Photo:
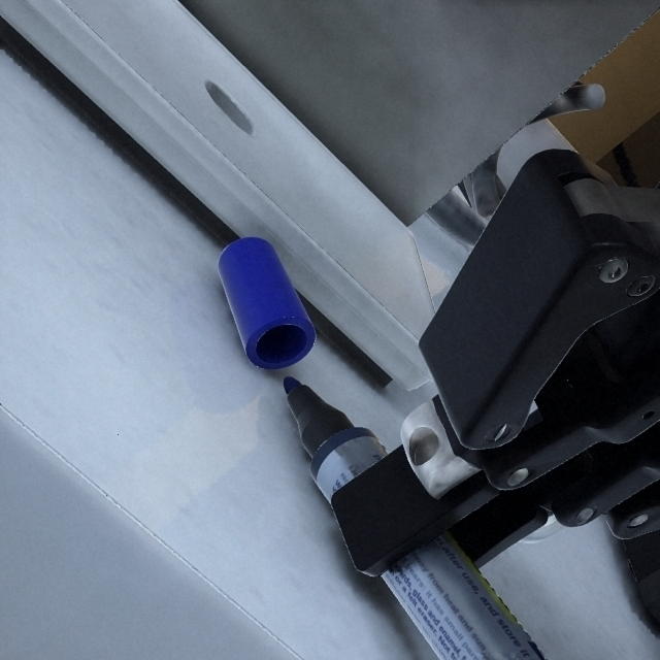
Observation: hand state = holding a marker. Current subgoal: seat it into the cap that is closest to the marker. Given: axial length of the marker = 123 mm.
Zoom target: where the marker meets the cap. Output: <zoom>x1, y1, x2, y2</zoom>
<zoom>170, 300, 370, 500</zoom>
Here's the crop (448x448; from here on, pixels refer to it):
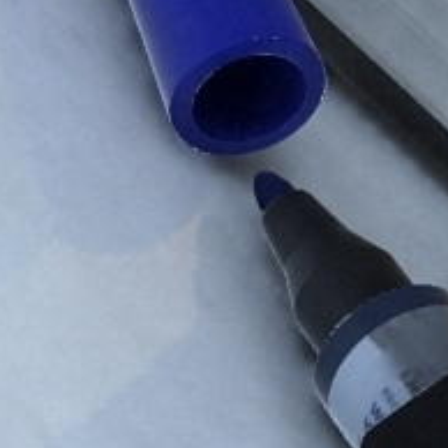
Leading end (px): [259, 174]
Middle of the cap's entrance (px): [249, 98]
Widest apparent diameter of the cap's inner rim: 119 px
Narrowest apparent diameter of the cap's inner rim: 80 px
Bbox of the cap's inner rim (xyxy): [192, 54, 306, 141]
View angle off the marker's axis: 50°
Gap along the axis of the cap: 4.2 mm
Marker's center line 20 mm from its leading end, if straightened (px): [311, 300]
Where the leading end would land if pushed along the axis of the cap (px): [249, 149]
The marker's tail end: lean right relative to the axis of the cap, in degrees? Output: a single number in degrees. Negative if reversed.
11
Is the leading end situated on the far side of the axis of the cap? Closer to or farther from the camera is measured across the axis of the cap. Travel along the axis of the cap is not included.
Yes
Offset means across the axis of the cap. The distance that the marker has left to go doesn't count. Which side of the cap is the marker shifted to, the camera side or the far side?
The far side, 8.0 mm.
